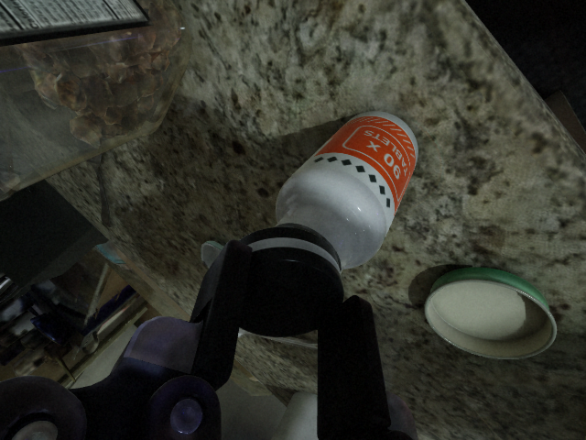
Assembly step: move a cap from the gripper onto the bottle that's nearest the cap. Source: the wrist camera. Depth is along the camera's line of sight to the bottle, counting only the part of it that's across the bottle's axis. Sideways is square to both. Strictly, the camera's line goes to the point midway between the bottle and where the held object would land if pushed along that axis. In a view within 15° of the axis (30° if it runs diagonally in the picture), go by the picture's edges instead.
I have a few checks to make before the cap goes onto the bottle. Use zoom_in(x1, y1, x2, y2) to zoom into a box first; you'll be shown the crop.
zoom_in(140, 120, 360, 340)
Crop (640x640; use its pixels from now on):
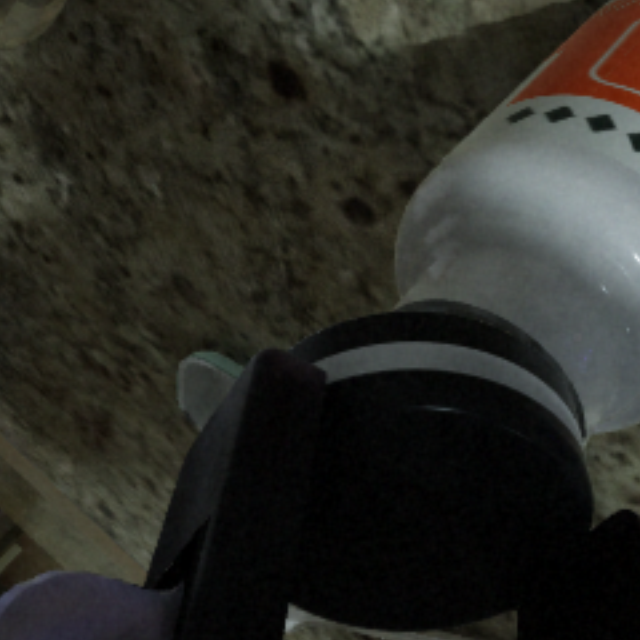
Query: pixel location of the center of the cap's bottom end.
[411, 438]
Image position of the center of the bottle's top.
[472, 398]
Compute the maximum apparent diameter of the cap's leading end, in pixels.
333
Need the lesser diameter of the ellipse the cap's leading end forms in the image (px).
235
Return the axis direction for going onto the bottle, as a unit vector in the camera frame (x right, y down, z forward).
[0.46, -0.55, 0.69]
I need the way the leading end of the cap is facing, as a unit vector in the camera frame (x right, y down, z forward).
[-0.04, -0.60, 0.80]
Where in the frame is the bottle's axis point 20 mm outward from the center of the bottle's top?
[397, 506]
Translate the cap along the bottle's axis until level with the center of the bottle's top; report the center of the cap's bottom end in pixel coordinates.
[458, 374]
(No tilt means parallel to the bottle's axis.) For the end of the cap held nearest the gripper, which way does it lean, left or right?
right
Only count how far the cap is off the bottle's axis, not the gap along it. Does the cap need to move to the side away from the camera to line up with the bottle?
Yes
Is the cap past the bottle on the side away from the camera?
No
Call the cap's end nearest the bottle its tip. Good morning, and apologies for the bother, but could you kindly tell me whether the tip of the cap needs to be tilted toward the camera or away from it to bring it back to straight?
Toward
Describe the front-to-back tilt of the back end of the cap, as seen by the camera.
Leaning toward the camera
